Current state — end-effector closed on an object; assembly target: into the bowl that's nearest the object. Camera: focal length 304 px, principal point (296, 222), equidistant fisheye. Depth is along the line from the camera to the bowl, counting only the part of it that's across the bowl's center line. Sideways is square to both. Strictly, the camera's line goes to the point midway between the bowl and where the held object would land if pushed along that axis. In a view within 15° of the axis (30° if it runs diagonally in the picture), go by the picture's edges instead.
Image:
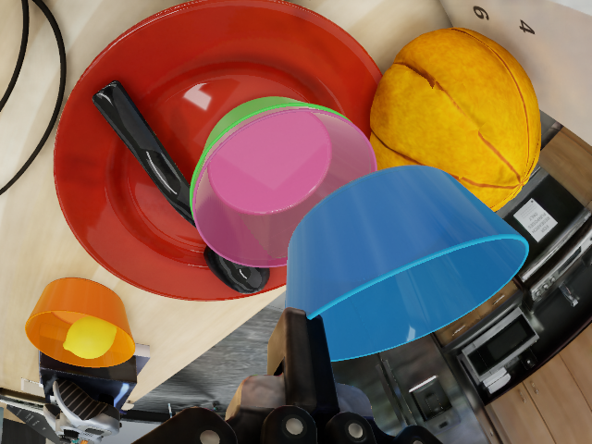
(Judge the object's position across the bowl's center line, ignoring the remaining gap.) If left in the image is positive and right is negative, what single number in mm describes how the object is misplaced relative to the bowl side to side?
-32 mm

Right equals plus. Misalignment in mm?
32 mm

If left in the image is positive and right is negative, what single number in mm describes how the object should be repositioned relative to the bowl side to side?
+32 mm

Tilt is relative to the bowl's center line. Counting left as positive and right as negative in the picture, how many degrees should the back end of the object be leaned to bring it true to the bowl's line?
-9.0°

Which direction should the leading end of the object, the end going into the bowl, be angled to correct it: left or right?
left

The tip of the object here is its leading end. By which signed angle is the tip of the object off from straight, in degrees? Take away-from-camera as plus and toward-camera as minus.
-4.3°

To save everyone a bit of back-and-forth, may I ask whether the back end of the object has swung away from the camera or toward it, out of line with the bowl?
Away

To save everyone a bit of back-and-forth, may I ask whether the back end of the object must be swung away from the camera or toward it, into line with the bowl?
Toward
